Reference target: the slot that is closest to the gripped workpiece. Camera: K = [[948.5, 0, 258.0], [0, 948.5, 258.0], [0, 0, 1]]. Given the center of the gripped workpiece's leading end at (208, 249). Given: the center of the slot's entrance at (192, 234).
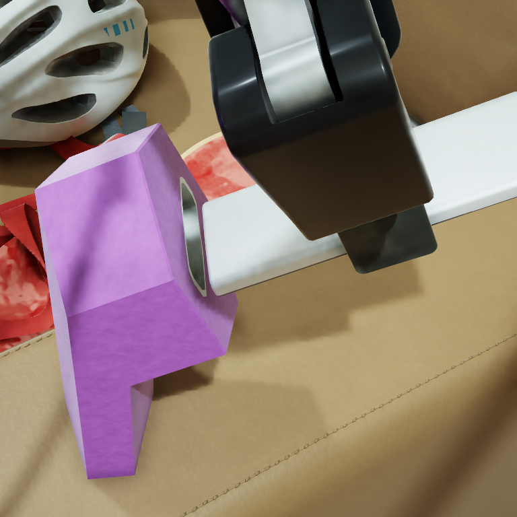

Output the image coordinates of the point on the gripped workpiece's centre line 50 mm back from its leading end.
(382, 189)
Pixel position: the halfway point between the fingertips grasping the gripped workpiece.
(380, 202)
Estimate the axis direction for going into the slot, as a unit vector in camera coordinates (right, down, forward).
[-0.93, 0.32, 0.19]
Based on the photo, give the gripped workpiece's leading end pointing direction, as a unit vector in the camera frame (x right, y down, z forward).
[-0.93, 0.32, 0.20]
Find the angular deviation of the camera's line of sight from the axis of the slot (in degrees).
76°
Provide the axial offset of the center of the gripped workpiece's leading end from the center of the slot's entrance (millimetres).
5 mm
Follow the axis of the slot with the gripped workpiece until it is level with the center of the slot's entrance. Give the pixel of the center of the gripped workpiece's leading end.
(190, 255)
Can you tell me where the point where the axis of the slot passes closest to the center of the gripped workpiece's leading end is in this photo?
(210, 228)
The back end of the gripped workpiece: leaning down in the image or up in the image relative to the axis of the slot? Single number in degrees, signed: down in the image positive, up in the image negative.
0
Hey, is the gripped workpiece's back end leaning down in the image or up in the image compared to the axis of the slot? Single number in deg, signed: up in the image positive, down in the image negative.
0
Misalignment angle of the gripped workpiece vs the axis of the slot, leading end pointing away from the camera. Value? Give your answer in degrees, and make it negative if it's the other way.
1
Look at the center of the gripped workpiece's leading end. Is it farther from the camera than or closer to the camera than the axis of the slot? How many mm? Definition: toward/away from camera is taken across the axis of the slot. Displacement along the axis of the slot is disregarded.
Closer, 10 mm
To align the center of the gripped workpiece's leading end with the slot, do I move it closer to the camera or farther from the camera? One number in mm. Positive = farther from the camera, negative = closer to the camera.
10
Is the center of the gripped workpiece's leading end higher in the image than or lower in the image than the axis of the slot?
Lower
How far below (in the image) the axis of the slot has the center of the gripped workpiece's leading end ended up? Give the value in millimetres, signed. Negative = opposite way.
5
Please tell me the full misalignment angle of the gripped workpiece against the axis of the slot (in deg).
1°
